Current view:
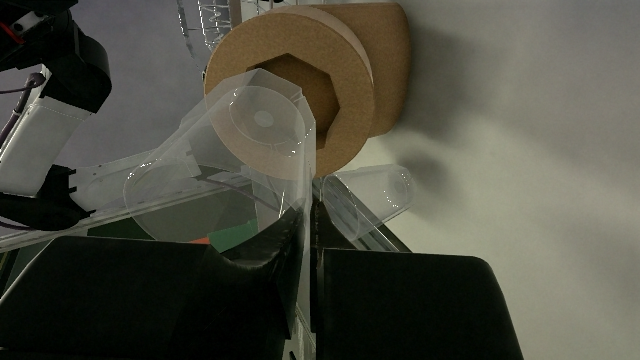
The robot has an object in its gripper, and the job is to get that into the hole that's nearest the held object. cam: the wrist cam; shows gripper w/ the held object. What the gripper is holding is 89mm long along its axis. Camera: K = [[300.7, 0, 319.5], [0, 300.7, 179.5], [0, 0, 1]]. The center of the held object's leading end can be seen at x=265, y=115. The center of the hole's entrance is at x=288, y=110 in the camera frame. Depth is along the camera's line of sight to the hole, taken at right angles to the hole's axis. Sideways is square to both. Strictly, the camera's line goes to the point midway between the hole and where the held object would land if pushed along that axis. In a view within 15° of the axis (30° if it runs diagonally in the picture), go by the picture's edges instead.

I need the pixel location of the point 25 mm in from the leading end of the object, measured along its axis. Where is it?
x=255, y=139
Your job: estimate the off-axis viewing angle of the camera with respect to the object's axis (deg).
38
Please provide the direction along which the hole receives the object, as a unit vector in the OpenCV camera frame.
[0.10, -0.57, 0.81]
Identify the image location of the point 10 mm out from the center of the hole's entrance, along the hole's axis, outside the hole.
x=285, y=116
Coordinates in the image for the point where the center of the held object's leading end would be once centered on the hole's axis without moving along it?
x=284, y=118
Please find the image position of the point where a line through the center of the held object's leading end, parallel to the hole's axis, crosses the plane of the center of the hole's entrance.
x=270, y=108
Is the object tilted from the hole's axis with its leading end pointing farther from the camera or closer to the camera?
closer
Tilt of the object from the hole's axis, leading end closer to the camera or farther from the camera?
closer
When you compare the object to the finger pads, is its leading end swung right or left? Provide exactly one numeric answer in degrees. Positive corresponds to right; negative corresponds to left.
+4
